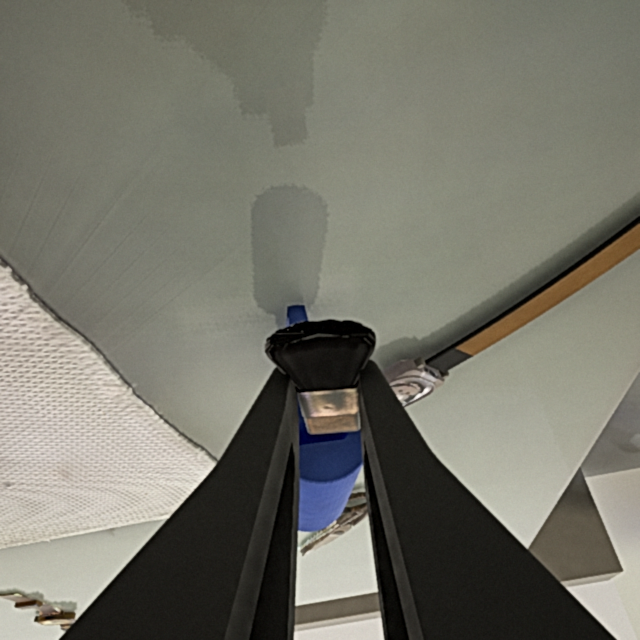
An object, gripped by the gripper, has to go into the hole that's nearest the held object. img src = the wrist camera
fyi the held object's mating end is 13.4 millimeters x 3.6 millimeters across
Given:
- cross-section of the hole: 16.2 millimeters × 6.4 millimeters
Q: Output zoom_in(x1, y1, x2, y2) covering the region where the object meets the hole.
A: zoom_in(210, 320, 480, 590)
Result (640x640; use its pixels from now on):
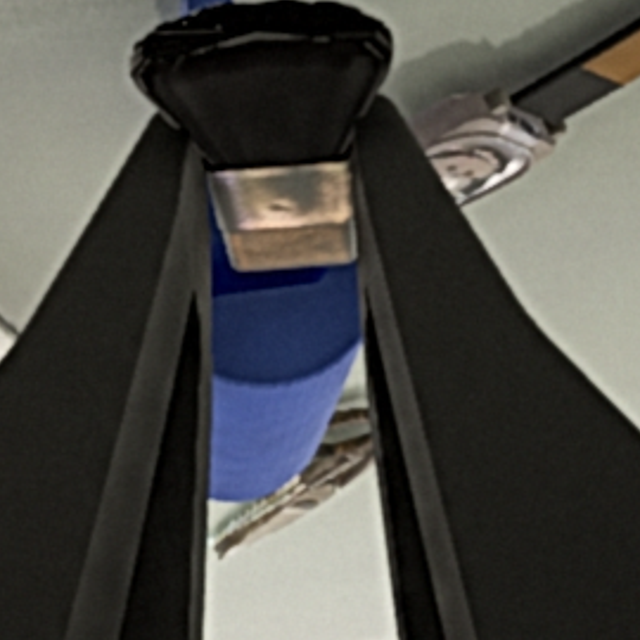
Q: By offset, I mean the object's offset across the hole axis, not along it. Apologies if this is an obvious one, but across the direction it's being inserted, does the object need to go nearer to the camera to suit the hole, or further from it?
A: further
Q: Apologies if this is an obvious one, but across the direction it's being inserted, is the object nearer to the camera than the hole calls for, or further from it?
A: nearer
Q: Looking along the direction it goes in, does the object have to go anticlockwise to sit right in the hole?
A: Yes
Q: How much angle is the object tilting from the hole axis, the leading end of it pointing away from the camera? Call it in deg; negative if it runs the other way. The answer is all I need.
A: 3.6
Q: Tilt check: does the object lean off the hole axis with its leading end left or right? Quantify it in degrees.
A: Right, 10.0 deg
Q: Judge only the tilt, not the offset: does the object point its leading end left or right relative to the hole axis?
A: Right
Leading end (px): (294, 254)
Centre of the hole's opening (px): (259, 263)
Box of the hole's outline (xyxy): [190, 233, 328, 295]
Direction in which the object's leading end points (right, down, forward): [0.09, 0.57, 0.82]
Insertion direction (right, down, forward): [-0.09, 0.59, 0.80]
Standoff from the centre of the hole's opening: 22.6 mm
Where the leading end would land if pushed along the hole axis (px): (270, 340)
